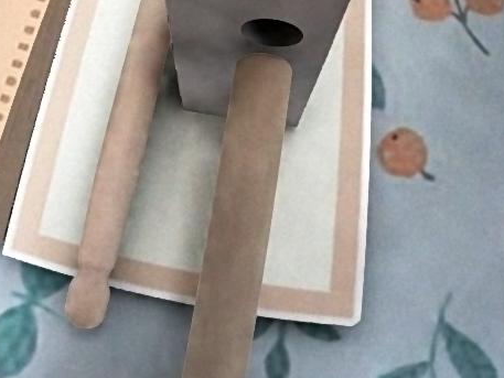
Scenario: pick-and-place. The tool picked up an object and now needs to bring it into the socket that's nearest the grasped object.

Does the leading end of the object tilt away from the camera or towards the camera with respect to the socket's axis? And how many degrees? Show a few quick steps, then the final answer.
If it were straight, the object would be seen about 67° from end-on
It's seen about 73° from end-on
Its back end leans 73 - 67 = 6° away from the camera, so its leading end points towards the camera
Answer: 6° towards

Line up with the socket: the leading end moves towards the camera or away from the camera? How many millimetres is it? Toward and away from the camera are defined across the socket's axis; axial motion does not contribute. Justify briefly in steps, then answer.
Leading end at [265, 55], socket at [271, 33]
Gap along the axis ≈ 2.6 mm
Pushed straight in, it lands at [266, 47]
Its miss has a component of 14.9 px away from the camera
Scale that way ≈ 1.45 px/mm
Offset = 14.9 / 1.45 = 10.3 mm
Answer: 10.3 mm towards

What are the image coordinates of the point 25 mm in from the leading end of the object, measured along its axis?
[253, 138]

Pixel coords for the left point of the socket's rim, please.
[240, 29]
